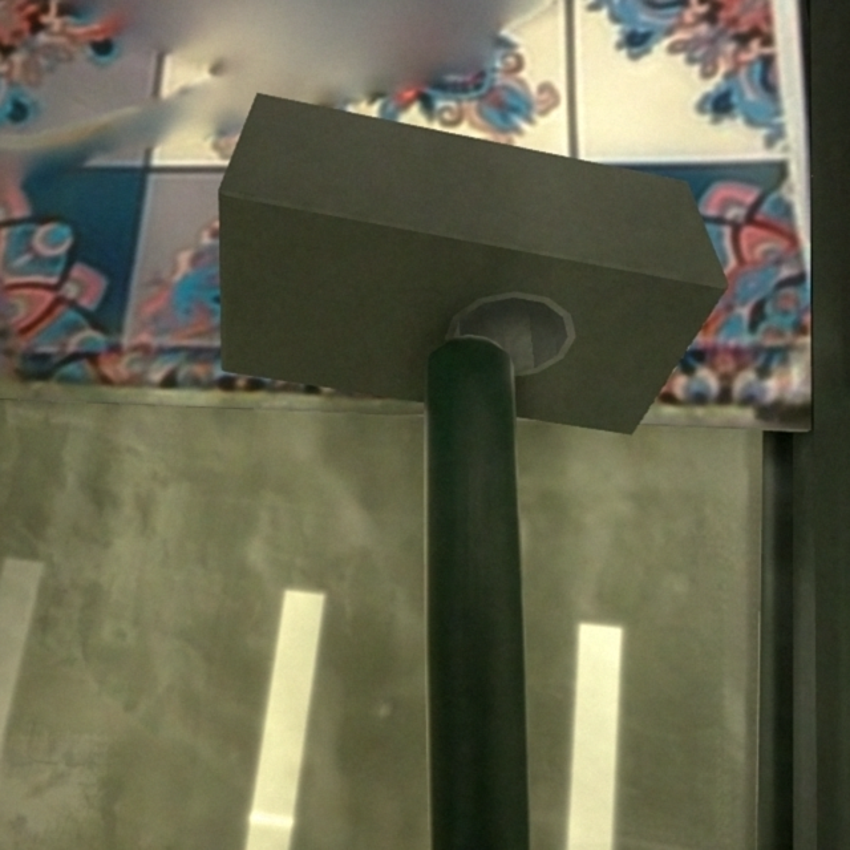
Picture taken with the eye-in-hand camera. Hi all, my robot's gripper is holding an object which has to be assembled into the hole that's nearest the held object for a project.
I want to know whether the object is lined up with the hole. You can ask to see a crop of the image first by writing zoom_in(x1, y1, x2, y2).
zoom_in(310, 240, 660, 590)
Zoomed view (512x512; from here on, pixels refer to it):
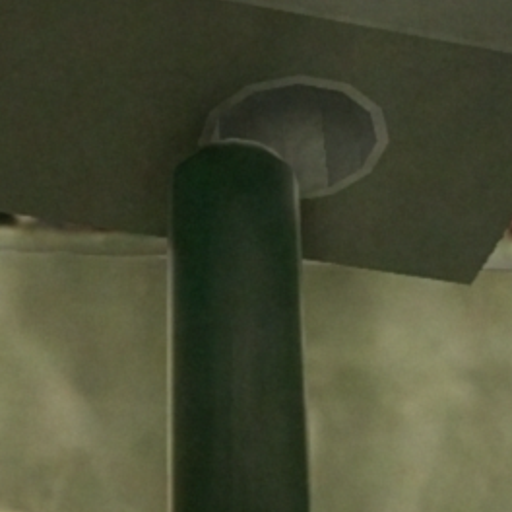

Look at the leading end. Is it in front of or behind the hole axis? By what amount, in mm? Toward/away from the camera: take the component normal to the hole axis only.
0 mm

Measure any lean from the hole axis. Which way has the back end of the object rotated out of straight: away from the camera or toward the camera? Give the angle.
Away from the camera, 8.4°

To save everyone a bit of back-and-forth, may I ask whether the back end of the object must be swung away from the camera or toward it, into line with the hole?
Toward

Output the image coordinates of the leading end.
x=231, y=157

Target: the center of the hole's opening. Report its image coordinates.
x=292, y=142

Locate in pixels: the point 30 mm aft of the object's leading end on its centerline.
x=237, y=417

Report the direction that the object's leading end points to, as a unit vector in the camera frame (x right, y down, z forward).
[0.02, -0.84, 0.54]

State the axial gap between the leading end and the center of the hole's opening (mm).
2 mm

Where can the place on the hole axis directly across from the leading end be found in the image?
x=293, y=154

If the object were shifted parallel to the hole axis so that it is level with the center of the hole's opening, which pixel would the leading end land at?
x=231, y=145
